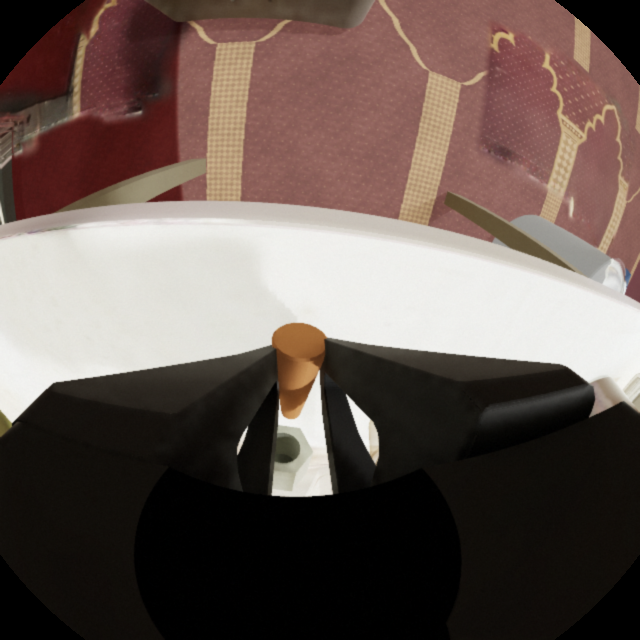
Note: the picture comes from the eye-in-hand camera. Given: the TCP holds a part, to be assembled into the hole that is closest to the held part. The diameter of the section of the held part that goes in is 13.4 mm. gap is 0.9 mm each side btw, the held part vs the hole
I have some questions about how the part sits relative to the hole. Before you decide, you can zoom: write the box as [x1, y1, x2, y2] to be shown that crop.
[150, 320, 360, 530]
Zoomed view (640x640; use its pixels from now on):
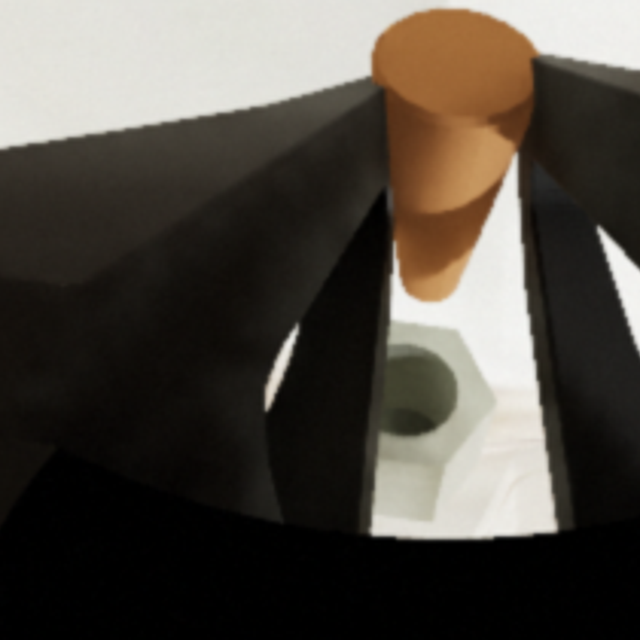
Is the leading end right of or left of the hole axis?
Right
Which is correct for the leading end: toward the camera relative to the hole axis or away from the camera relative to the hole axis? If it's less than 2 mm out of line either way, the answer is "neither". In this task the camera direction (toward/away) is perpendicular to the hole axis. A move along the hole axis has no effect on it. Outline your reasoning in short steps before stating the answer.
Leading end at (428, 283), hole at (405, 389)
Gap along the axis ≈ 18.1 mm
Pushed straight in, it lands at (420, 347)
Its miss has a component of 43.3 px away from the camera
Scale that way ≈ 5.91 px/mm
Offset = 43.3 / 5.91 = 7.3 mm
Final answer: Away
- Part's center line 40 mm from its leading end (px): (459, 58)
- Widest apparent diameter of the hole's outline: 106 px
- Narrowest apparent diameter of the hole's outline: 92 px
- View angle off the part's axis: 33°
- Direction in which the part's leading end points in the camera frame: [-0.15, 0.79, 0.60]
